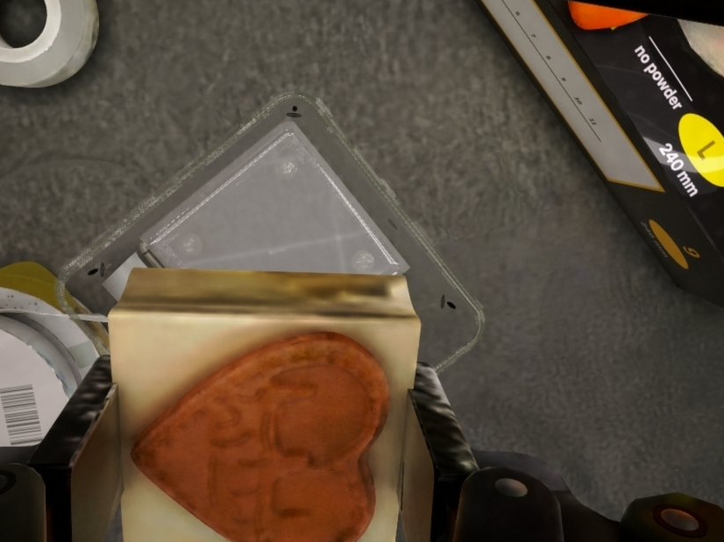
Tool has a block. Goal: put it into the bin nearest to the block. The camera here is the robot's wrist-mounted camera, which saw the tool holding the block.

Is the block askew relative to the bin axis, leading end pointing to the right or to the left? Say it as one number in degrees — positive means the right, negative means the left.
0.3
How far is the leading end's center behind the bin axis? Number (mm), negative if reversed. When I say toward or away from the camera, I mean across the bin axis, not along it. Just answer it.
-7
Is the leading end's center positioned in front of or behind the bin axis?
in front
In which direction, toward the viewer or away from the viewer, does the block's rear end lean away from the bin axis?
away
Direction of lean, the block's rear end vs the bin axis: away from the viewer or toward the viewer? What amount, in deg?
12.2° away
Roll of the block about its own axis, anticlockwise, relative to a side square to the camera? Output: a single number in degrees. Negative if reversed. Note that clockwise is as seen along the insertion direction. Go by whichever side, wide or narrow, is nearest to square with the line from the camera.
1.8
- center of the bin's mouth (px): (275, 308)
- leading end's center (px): (267, 385)
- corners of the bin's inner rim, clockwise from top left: (53, 289), (298, 89), (487, 326), (254, 507)
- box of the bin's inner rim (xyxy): [53, 89, 487, 507]
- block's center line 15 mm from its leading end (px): (263, 435)
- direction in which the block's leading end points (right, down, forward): [-0.04, -0.36, 0.93]
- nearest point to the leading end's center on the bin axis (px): (271, 417)
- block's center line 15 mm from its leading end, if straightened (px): (265, 420)
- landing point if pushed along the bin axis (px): (272, 286)
